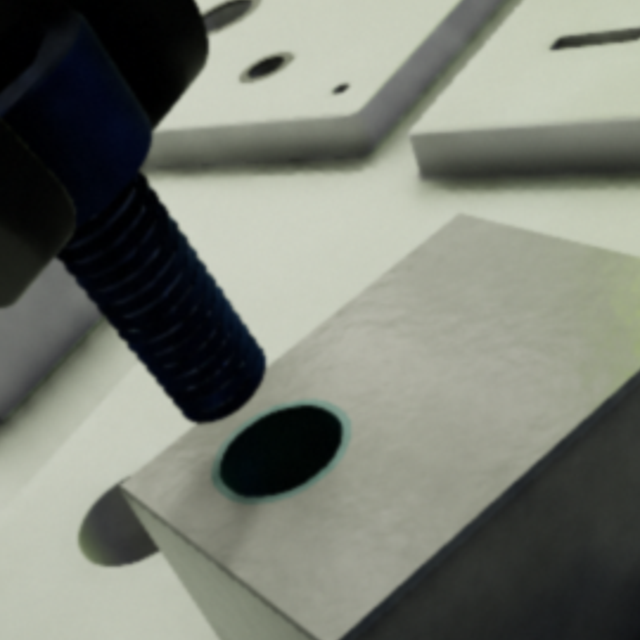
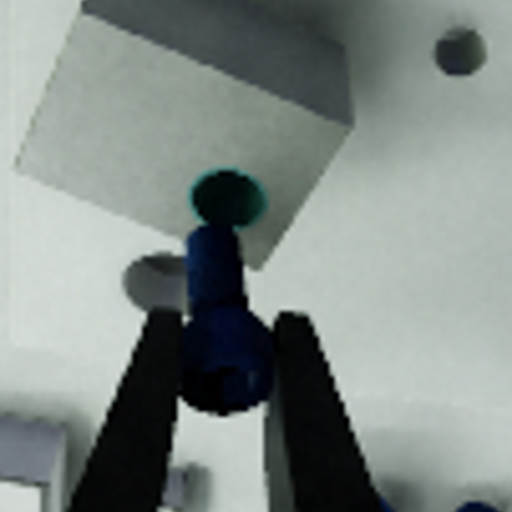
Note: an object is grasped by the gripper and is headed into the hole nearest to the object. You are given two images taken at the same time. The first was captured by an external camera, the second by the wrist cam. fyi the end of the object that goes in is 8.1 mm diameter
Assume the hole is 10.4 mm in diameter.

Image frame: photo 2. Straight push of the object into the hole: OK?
No. Tilt the object's rear end 9 degrees left, pivoting on its leading end. Shift the object 2 mm right and 4 mm towards the camera. Then guide it straight in.

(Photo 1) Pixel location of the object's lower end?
(224, 385)

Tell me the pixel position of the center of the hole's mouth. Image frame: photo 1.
(280, 449)

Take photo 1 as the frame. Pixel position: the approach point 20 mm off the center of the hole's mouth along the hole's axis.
(171, 231)

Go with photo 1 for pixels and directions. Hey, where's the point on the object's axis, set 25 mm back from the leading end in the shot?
(28, 120)

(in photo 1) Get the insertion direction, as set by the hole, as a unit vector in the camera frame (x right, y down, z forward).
[0.36, 0.65, 0.66]

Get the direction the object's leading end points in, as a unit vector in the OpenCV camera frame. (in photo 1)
[0.45, 0.54, 0.71]

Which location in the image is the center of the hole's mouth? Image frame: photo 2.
(227, 200)

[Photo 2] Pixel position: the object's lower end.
(211, 242)

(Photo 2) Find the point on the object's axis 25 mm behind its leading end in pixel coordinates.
(225, 366)

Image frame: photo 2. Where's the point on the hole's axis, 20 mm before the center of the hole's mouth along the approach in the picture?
(217, 287)

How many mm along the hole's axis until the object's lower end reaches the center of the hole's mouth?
5 mm

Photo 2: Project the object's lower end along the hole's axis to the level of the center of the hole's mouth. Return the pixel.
(214, 222)

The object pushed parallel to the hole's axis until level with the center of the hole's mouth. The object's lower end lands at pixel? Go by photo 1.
(248, 431)
